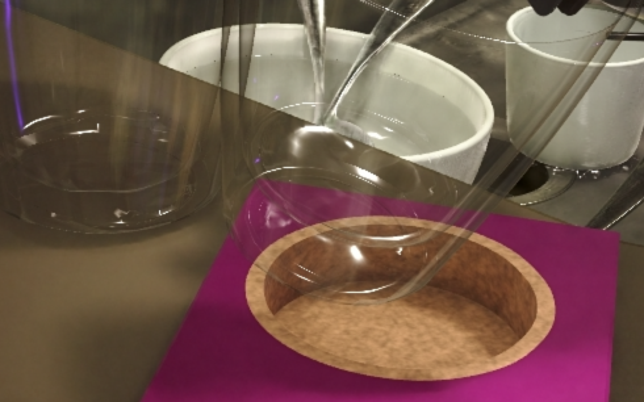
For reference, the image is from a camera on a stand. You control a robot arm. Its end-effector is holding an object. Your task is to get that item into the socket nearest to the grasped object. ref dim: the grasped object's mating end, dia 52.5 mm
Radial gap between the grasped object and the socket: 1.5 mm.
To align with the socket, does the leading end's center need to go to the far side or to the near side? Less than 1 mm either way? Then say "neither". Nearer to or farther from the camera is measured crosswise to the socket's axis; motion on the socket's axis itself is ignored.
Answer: Near side

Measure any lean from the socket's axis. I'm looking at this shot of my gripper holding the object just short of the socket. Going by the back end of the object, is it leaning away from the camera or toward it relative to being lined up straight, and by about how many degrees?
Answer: Toward the camera, 11°

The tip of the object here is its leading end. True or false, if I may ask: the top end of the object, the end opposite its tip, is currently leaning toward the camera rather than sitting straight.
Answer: True

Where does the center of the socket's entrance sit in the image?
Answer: (400, 291)

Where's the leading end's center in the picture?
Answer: (328, 231)

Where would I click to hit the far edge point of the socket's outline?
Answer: (403, 225)

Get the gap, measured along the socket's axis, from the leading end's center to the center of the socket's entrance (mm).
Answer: 5.8

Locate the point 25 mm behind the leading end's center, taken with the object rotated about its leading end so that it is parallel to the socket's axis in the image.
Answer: (336, 122)

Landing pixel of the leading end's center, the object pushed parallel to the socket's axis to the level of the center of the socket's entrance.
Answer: (326, 255)
